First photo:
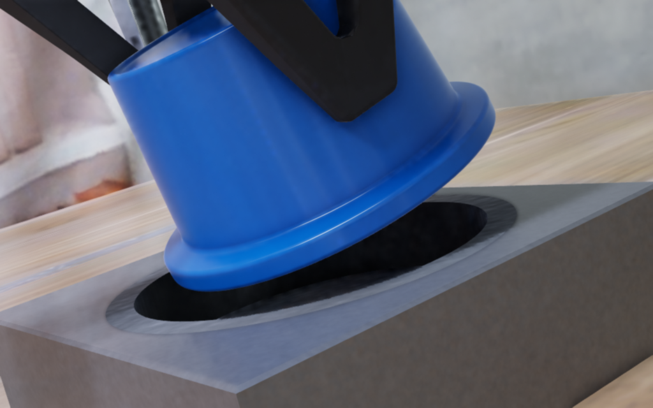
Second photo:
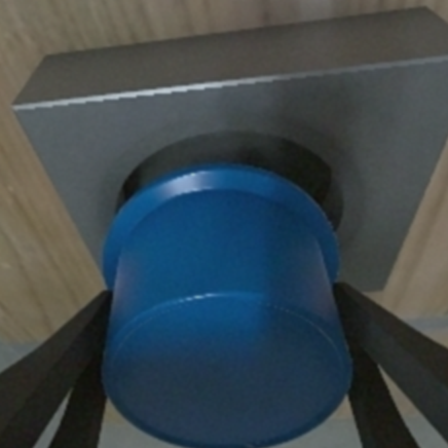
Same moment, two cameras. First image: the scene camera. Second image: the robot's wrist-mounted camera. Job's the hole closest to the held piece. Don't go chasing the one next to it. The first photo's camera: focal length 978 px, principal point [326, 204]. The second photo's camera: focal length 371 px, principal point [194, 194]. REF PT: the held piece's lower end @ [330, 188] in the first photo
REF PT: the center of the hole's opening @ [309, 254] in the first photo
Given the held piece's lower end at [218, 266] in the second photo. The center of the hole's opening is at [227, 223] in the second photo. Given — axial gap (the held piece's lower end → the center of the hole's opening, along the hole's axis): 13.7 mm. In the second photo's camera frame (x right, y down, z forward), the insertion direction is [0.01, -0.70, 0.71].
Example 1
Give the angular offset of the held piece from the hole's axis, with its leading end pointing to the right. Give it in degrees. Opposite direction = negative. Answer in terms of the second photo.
-1
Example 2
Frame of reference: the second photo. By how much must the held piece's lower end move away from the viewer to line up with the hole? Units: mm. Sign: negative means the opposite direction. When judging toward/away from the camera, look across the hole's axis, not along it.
-7.2
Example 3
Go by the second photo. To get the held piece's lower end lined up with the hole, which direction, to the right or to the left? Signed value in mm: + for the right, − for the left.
4.2
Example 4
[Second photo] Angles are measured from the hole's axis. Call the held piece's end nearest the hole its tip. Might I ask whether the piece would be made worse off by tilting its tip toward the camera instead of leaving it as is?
No
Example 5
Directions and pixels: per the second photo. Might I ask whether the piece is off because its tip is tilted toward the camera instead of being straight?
No
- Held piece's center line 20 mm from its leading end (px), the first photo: [290, 112]
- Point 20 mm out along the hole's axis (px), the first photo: [288, 171]
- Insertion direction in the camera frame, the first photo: [0.24, 0.96, 0.17]
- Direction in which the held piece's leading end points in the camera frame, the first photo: [0.45, 0.84, 0.30]
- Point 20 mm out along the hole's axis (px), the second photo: [231, 269]
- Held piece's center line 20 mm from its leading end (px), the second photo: [221, 308]
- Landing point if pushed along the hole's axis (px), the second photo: [217, 236]
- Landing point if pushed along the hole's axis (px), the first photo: [344, 245]
